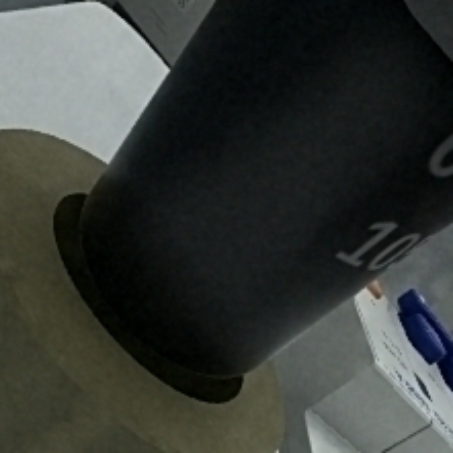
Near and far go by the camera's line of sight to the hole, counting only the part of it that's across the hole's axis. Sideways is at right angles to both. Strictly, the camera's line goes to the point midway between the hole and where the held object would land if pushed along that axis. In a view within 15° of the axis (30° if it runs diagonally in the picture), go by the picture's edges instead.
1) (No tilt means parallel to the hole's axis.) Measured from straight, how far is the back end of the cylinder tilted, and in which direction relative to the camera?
16°, toward the camera
